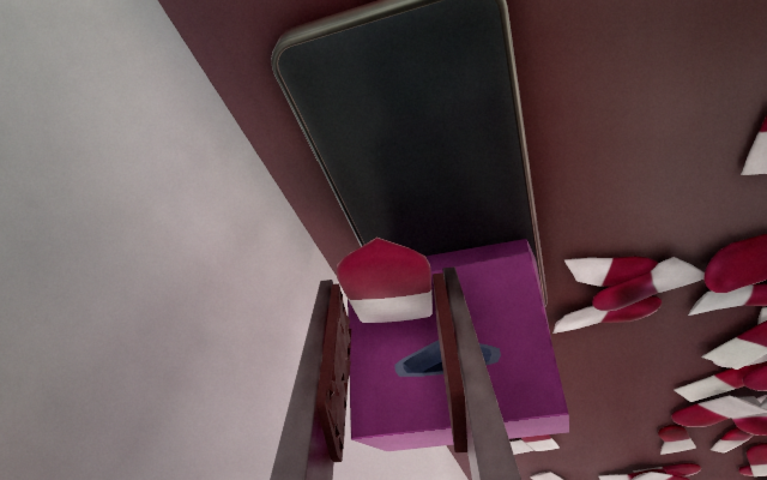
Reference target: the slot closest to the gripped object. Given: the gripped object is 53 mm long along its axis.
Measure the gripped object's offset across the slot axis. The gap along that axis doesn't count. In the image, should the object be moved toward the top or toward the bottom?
Bottom
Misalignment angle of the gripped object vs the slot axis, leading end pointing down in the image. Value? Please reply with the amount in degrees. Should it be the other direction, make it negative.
-3
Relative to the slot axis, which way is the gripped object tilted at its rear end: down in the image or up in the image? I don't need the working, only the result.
down
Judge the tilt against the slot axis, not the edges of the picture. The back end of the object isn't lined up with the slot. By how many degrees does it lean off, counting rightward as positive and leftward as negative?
+12°
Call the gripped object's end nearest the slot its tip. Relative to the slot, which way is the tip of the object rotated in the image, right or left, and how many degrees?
Left, 12 degrees
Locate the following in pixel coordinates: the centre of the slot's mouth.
(445, 355)
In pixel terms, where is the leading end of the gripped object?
(395, 314)
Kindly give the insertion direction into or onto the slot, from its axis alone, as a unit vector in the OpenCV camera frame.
[0.32, 0.46, 0.83]
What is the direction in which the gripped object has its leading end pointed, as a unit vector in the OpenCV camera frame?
[0.11, 0.44, 0.89]
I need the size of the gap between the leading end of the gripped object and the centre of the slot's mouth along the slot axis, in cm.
0.57 cm
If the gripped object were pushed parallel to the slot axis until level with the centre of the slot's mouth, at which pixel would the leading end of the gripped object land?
(400, 320)
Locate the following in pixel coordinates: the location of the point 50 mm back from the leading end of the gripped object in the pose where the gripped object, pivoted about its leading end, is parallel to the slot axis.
(336, 247)
